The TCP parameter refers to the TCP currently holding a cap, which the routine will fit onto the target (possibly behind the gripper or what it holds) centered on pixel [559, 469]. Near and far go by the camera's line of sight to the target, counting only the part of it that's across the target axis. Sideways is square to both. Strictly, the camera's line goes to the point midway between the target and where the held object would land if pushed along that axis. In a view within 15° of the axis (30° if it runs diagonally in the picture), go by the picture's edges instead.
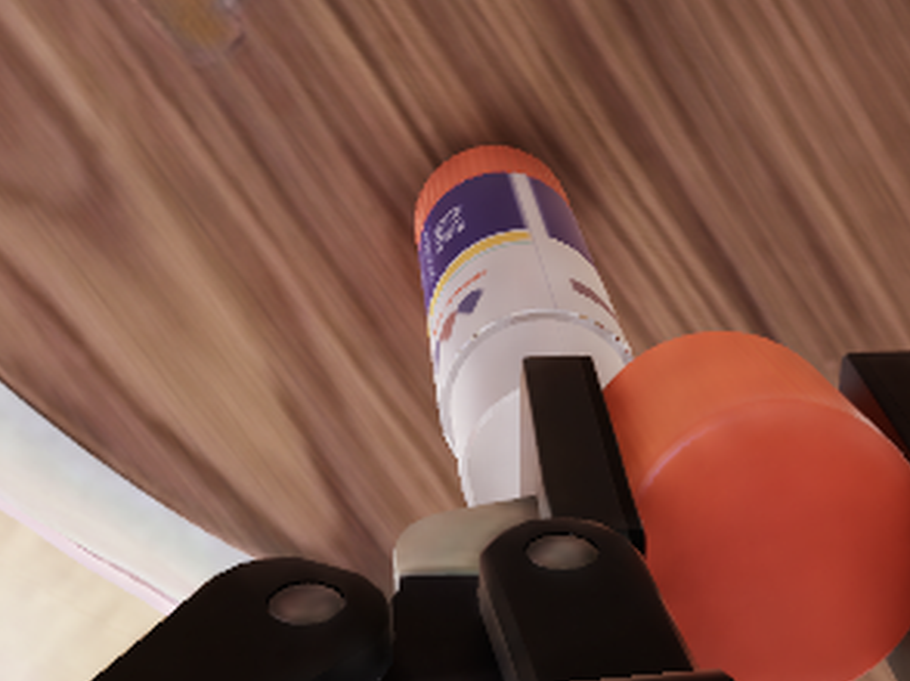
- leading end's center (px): (713, 466)
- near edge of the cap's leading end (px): (669, 339)
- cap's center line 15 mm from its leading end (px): (749, 517)
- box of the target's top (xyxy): [460, 379, 657, 557]
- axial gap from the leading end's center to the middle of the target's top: 37.8 mm
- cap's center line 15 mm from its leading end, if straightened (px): (748, 541)
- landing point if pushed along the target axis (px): (647, 322)
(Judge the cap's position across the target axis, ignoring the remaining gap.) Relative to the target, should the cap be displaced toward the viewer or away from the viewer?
Away from the viewer
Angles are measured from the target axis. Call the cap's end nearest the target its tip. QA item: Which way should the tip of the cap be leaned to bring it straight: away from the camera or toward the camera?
The tip should be leaned 8° toward the camera.
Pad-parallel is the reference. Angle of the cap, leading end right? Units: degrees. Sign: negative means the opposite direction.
-1
